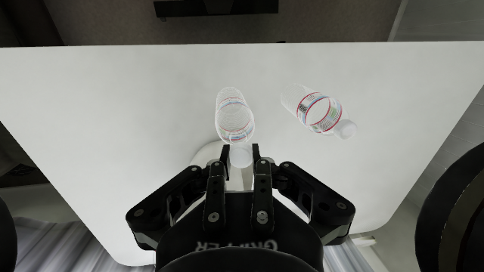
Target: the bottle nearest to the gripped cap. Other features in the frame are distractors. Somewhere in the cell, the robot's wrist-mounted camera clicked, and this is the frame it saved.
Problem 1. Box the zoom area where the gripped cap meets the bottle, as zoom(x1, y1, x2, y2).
zoom(190, 90, 290, 190)
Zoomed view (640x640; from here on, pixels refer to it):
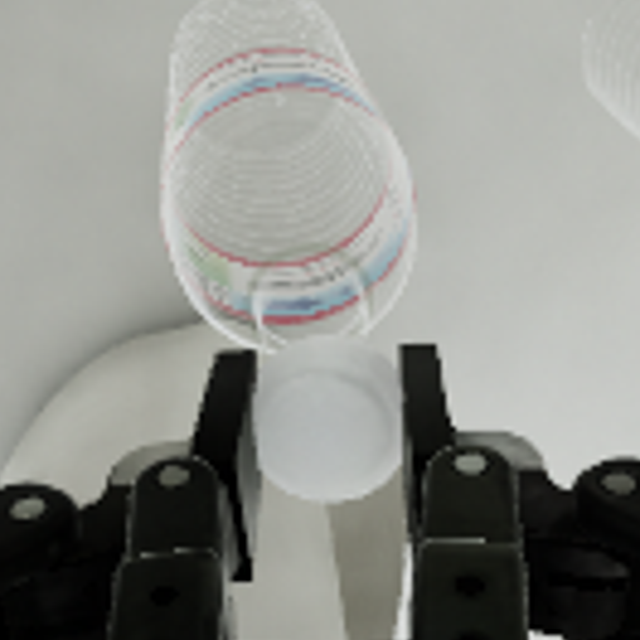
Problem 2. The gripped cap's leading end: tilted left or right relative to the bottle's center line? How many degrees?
6 deg right
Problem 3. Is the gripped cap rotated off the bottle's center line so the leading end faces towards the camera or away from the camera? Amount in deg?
5 deg away
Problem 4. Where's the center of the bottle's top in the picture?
[315, 327]
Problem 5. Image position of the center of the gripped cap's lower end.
[328, 403]
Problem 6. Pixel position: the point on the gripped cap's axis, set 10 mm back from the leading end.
[328, 434]
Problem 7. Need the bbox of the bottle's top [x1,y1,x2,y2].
[260, 279, 369, 373]
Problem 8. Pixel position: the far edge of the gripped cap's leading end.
[342, 468]
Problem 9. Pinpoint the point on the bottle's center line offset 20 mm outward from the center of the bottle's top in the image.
[327, 382]
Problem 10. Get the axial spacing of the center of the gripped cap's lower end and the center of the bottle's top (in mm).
26.9
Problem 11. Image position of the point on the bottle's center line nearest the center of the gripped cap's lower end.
[331, 403]
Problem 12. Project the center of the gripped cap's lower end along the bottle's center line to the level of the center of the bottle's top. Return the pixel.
[312, 328]
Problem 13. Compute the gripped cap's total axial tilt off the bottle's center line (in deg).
8
